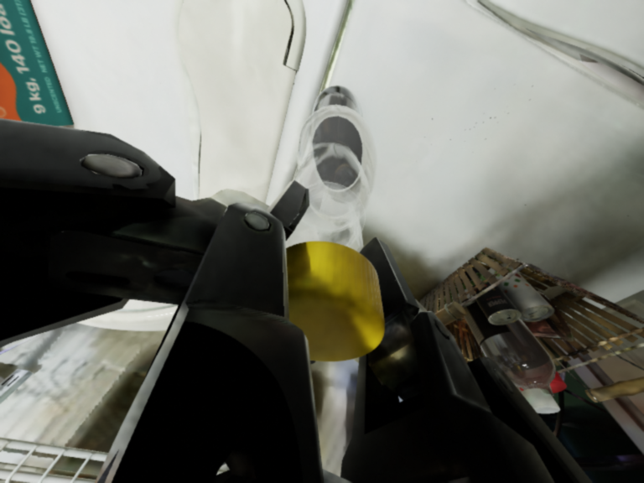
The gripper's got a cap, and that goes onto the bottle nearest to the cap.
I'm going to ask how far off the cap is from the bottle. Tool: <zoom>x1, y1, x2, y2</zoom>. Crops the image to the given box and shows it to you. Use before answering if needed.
<zoom>240, 160, 440, 360</zoom>
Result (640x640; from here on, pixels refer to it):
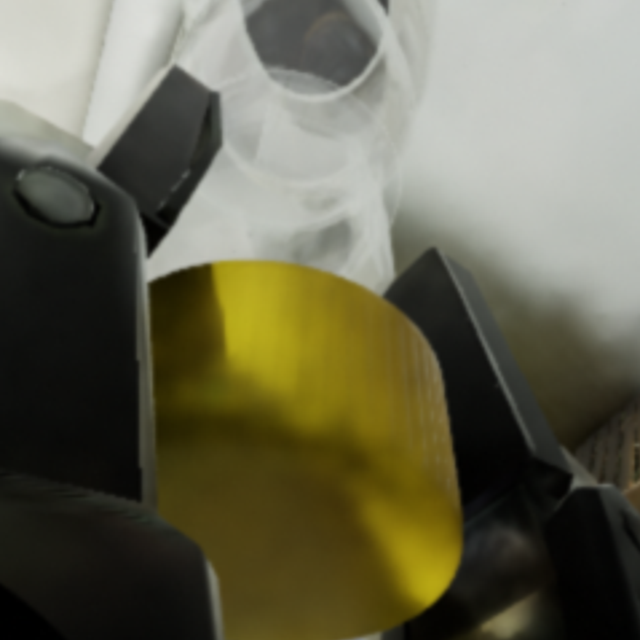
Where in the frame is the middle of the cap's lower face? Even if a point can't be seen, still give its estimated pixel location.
(263, 395)
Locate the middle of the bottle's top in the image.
(263, 273)
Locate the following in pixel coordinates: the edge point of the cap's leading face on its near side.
(283, 257)
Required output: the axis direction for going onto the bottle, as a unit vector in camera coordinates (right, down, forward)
[0.09, -0.60, 0.79]
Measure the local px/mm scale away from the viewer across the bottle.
6.9
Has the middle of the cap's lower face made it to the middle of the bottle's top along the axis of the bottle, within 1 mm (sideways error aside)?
No
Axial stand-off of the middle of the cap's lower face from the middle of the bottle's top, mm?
14 mm
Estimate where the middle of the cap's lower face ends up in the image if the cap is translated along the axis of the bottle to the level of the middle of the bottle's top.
(274, 302)
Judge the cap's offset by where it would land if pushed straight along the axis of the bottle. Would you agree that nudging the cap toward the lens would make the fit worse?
No
